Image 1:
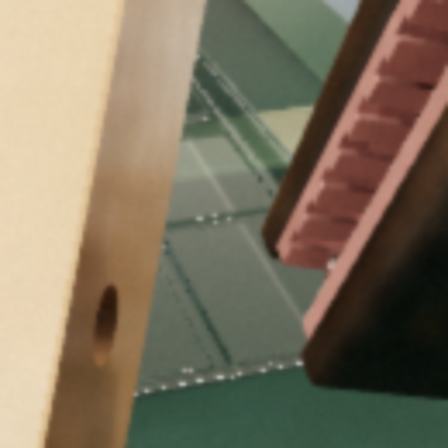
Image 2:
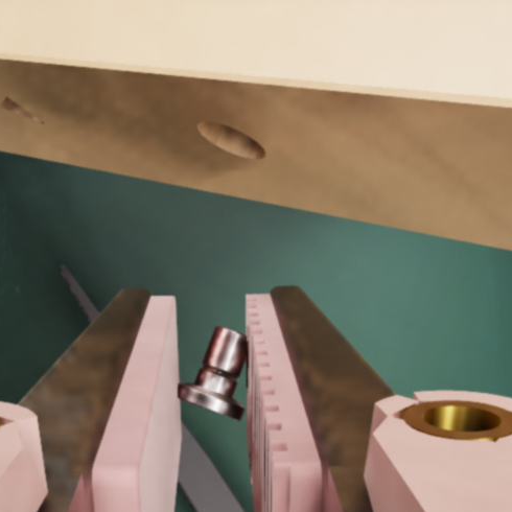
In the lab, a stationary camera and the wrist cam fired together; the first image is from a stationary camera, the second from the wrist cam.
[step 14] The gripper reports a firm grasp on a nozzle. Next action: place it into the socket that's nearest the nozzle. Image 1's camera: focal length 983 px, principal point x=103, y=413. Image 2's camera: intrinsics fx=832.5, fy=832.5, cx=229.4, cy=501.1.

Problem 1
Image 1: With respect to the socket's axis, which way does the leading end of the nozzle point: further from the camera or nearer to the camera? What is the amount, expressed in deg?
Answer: Nearer, 2°
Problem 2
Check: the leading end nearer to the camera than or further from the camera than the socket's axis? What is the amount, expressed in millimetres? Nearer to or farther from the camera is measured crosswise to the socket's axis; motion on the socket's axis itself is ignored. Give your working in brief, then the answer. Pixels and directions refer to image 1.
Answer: Image 1: leading end at x=325, y=279, socket at x=106, y=325
Image 2: leading end at x=234, y=332, socket at x=231, y=140
Let g be the gap along the axis, d the offset away from image 1's camera, and s the offset downward in image 1
s ≈ -8.4 mm
In image 1 it looks 22.8 mm out along the axis: 0.97 g + 0.25 d + 0.01 s = 22.8
In image 2 it looks 8.9 mm across the axis (right is positive): 0.77 d - 0.63 s = 8.9
Solving: g = 22.4 mm, d = 4.7 mm
So: Further, 4.7 mm
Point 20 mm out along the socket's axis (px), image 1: x=286, y=353
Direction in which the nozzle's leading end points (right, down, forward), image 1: [-0.96, -0.17, 0.21]
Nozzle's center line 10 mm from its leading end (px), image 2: x=207, y=406
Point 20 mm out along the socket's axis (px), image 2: x=175, y=290
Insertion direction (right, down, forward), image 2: [0.37, -0.93, -0.08]
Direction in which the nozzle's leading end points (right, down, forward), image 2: [0.35, -0.93, -0.11]
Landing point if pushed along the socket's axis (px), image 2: x=300, y=162
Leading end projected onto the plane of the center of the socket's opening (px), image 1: x=126, y=252
